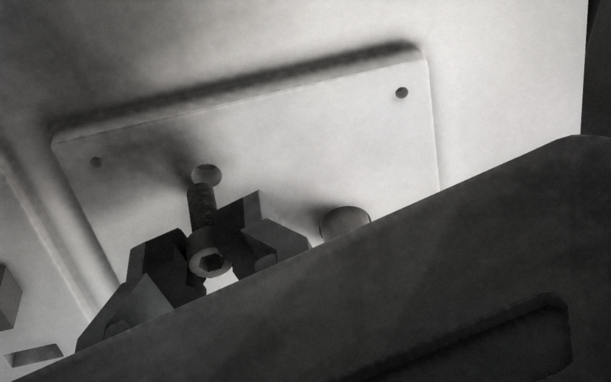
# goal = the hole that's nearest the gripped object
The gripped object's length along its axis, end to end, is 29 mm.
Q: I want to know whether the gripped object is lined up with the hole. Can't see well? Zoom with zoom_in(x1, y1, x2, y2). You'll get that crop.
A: zoom_in(130, 130, 290, 290)
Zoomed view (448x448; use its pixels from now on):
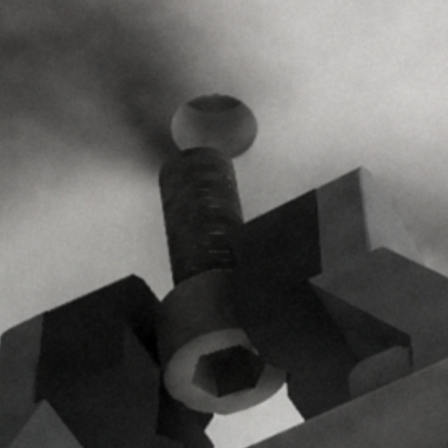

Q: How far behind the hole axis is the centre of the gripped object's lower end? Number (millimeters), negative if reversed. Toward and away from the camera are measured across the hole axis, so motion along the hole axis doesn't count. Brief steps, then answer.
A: Leading end at [196, 173], hole at [214, 129]
Gap along the axis ≈ 2.8 mm
Pushed straight in, it lands at [196, 157]
Its miss has a component of 27.9 px away from the viewer
Scale that way ≈ 7.37 px/mm
Offset = 27.9 / 7.37 = 3.8 mm
Final answer: 3.8

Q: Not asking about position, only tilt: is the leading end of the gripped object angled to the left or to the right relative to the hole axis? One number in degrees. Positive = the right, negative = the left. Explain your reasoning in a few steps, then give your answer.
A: Leading end at [196, 173]
20 mm back along its center line: [218, 309]
If it were straight, that would be at [197, 297]
The difference has a component of 20.8 px to the right
At about 10.1 px/mm, that's 20.8 / 10.1 = 2.1 mm
Its tail end leans asin(2.1 / 20) = 6° that way, so its leading end points to the left
Final answer: -6

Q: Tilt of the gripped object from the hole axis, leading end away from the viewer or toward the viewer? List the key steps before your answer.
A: Leading end at [196, 173]
20 mm back along its center line: [218, 309]
If it were straight, that would be at [197, 297]
The difference has a component of 13.2 px away from the viewer
At about 7.46 px/mm, that's 13.2 / 7.46 = 1.8 mm
Its tail end leans asin(1.8 / 20) = 5° that way, so its leading end points toward the viewer
Final answer: Toward
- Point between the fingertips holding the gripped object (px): [221, 288]
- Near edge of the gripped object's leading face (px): [196, 145]
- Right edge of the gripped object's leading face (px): [234, 170]
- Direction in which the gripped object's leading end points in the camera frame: [-0.21, -0.68, 0.70]
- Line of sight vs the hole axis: 37°
